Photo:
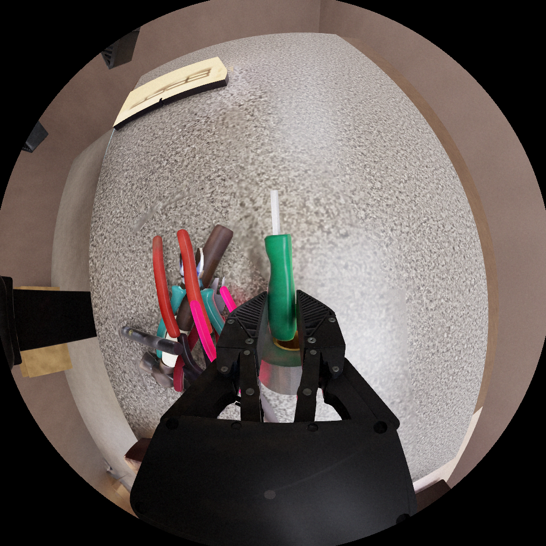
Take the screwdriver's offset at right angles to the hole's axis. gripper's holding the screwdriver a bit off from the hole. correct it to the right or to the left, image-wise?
to the right
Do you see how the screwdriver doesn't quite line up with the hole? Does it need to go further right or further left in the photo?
It needs to go further right.
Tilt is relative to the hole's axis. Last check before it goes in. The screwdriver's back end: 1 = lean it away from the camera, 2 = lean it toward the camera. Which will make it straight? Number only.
2
